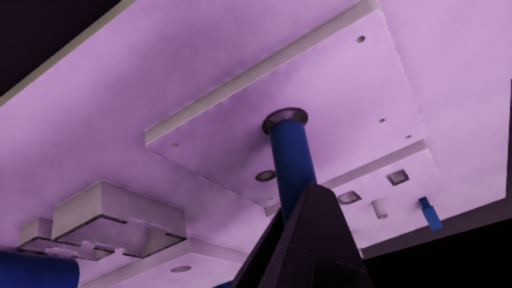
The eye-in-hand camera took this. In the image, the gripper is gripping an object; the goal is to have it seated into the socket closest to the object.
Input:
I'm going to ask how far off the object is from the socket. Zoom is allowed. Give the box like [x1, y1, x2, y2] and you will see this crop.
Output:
[230, 40, 400, 210]
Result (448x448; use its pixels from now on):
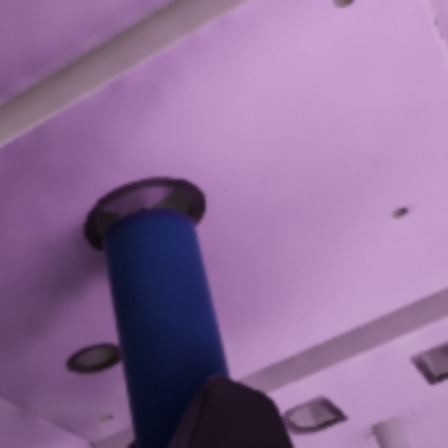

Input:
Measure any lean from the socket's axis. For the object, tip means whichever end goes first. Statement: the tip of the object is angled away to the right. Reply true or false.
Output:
true

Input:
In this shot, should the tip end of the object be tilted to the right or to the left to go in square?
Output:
It should be tilted to the left.

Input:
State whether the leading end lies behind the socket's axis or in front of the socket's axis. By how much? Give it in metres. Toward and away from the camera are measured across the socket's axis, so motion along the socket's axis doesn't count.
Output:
0.0018 m in front
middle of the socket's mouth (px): (144, 218)
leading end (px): (148, 234)
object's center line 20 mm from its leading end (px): (168, 336)
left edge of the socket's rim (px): (97, 232)
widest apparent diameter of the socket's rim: 99 px
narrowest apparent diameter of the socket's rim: 55 px
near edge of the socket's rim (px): (135, 190)
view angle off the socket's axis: 55°
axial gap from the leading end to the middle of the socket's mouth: 0.0048 m
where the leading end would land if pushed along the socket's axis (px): (142, 212)
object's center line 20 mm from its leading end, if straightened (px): (179, 334)
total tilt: 5°
